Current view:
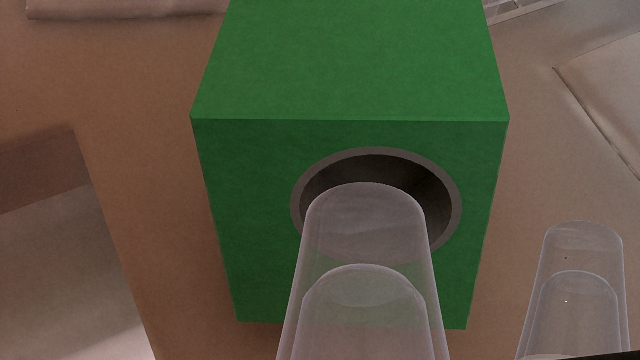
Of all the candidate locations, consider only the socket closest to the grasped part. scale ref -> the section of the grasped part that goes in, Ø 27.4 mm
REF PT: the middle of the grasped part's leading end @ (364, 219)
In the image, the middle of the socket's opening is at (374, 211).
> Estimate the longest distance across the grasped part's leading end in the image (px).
119

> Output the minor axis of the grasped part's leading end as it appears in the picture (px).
75

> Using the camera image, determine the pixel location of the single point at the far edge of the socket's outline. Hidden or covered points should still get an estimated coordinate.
(373, 260)

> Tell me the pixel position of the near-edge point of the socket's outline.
(376, 154)

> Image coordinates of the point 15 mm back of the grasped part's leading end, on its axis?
(363, 280)

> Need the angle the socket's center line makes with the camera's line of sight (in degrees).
45.9

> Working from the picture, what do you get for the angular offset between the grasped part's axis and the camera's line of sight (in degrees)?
50.6

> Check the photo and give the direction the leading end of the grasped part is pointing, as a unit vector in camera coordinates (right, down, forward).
[0.06, -0.73, 0.68]

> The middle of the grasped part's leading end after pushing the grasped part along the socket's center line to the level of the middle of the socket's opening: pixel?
(365, 211)

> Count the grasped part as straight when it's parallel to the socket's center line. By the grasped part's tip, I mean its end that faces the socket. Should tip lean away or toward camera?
away

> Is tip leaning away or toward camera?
toward

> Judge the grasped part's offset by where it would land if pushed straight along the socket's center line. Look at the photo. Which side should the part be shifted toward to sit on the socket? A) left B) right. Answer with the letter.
B

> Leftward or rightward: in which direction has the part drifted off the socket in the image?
Leftward
